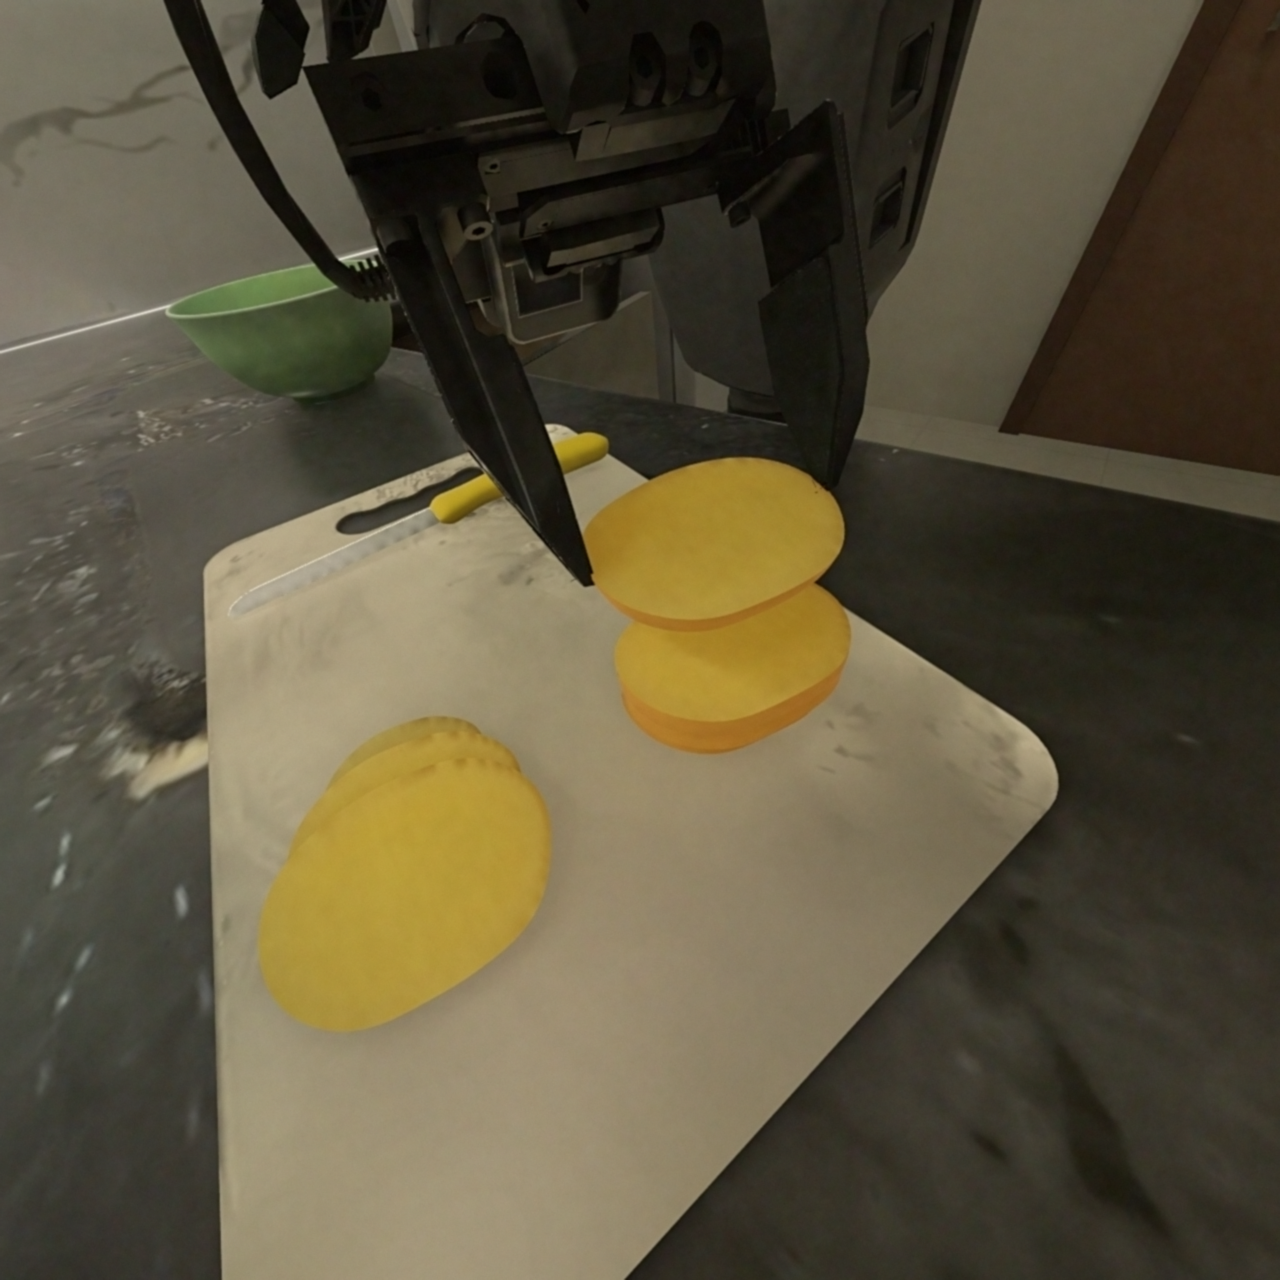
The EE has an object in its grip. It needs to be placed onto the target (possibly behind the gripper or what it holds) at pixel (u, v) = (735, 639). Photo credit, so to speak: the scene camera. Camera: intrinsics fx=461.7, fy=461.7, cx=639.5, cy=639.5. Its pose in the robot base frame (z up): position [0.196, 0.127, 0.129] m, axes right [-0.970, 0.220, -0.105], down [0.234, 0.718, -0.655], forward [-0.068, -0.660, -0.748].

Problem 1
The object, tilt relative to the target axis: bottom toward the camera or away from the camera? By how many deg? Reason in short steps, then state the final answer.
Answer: If it were straight, the object would be seen about 52° from end-on
It's seen about 45° from end-on
Its rear end leans 52 - 45 = 7° toward the camera, so its bottom points away from the camera
So: away, 7°
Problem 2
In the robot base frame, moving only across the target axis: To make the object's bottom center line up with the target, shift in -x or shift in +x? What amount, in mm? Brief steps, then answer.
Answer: Move right ≈ 7.5 mm, along [-0.93, 0.36, 0.00]
Move away from the camera ≈ -11.1 mm, along [-0.36, -0.93, 0.00]
x: 7.5 × -0.93 + -11.1 × -0.36 = -3.0 mm
So: -x, 3.0 mm
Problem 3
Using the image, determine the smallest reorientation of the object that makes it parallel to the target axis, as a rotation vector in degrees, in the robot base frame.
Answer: [10, 3, 0]
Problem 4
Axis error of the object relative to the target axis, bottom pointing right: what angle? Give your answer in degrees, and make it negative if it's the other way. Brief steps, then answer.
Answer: Bottom at (712, 544)
10 mm back along its center line: (717, 517)
If it were straight, that would be at (713, 513)
The difference has a component of 4.2 px right
At about 3.93 px/mm, that's 4.2 / 3.93 = 1.1 mm
Its rear end leans asin(1.1 / 10) = 6° that way, so its bottom points left
So: -6
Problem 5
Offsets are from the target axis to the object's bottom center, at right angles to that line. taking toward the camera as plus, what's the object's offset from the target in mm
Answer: -11.1 mm
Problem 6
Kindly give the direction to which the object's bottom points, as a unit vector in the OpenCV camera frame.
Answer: [0.02, 0.54, 0.84]
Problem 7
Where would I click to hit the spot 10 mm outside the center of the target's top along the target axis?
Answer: (736, 615)
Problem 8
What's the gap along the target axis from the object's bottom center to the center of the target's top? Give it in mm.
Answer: 26.2 mm
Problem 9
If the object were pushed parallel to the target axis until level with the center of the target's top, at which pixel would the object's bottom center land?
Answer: (711, 611)
